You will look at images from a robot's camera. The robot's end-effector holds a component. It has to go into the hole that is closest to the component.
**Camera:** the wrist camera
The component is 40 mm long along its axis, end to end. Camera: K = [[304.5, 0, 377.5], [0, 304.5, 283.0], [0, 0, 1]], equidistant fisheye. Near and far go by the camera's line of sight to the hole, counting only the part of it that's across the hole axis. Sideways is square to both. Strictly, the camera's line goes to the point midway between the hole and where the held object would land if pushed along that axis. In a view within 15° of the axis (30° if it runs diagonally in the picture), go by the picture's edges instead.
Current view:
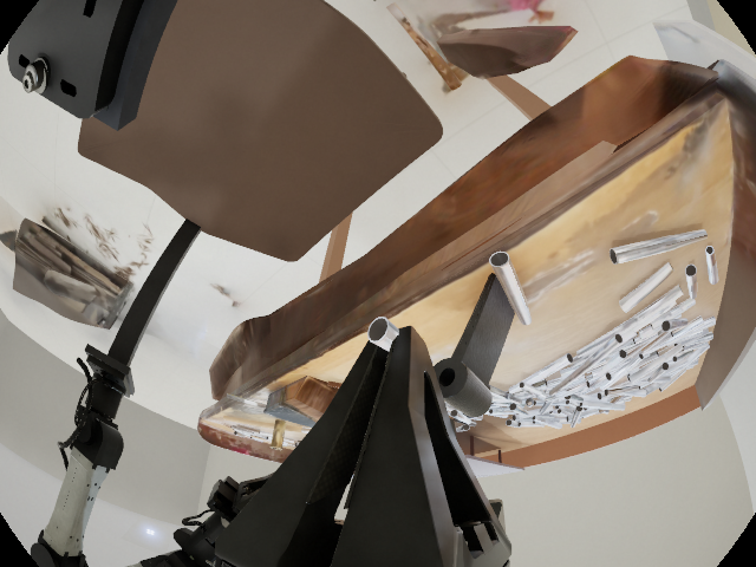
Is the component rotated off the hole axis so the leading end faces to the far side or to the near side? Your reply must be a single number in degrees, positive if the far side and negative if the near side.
+10
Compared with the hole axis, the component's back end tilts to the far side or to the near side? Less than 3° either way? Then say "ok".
near side
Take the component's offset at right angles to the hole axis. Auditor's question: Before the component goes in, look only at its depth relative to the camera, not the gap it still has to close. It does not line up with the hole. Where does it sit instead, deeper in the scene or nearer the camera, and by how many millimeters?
Deeper in the scene, 4.7 mm
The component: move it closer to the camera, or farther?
Closer
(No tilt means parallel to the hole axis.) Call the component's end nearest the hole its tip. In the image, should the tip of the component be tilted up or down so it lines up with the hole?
down
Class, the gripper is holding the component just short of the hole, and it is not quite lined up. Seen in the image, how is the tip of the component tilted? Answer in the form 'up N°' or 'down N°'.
up 2°
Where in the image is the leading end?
[427, 363]
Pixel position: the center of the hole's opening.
[446, 377]
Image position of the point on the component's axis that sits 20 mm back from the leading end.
[406, 349]
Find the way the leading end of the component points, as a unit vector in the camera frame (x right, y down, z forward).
[0.49, 0.47, 0.73]
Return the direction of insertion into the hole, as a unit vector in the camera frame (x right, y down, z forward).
[0.57, 0.56, 0.61]
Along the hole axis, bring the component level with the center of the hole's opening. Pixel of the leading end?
[438, 372]
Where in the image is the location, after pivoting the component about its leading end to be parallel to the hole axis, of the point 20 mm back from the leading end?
[401, 342]
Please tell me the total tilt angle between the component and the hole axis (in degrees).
10
